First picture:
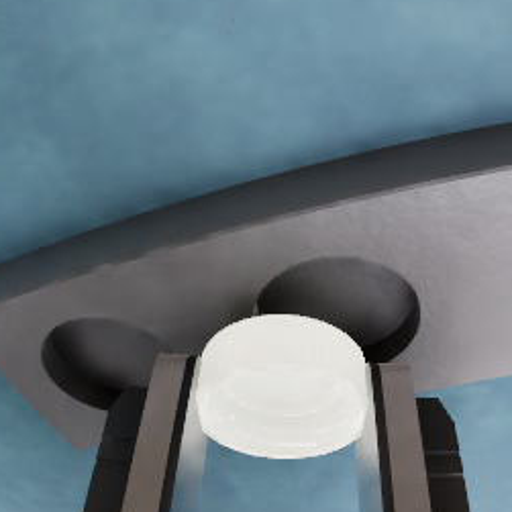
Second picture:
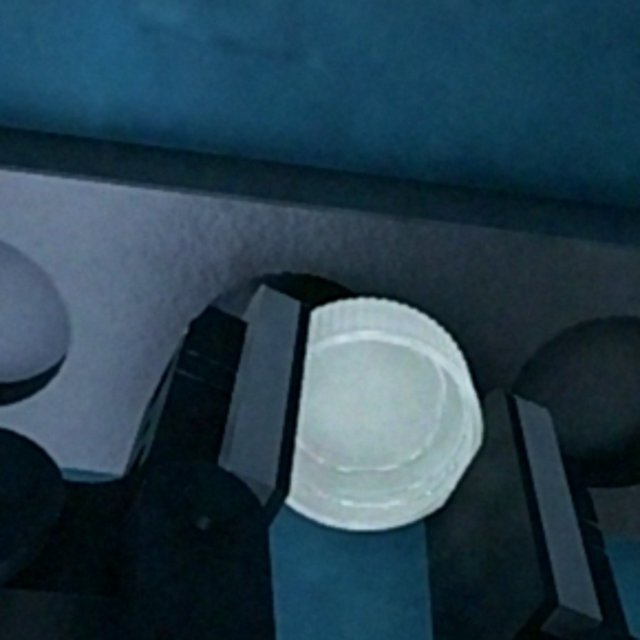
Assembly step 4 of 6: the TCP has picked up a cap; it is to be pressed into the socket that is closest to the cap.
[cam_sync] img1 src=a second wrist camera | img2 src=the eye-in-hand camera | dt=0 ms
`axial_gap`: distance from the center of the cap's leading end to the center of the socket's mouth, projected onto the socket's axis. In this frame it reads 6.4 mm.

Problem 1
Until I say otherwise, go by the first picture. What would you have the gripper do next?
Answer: Swing the cap's rear end 4° closer to the camera, pivoting on its leading end. Move the cap 9.6 mm right and 4.5 mm closer to the camera. Then push it straight in.
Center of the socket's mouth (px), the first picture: [337, 321]
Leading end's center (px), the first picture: [283, 365]
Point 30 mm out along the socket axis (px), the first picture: [343, 467]
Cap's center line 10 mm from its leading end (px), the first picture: [281, 413]
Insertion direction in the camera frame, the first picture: [0.01, -0.75, 0.66]
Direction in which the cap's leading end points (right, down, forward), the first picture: [0.02, -0.80, 0.60]
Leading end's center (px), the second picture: [363, 389]
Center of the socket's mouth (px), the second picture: [290, 363]
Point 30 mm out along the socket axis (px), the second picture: [272, 507]
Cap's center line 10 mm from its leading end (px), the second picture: [366, 430]
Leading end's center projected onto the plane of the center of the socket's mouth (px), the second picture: [364, 363]
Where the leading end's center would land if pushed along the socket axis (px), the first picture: [284, 339]

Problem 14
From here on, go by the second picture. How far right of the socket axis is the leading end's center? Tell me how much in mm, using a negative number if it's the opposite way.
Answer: +10.5

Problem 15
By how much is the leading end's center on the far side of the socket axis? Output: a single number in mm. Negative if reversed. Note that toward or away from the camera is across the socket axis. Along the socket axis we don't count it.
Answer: -1.0

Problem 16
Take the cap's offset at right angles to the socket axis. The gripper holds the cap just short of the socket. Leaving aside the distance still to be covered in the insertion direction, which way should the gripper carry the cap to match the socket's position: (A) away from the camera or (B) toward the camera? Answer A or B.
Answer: A
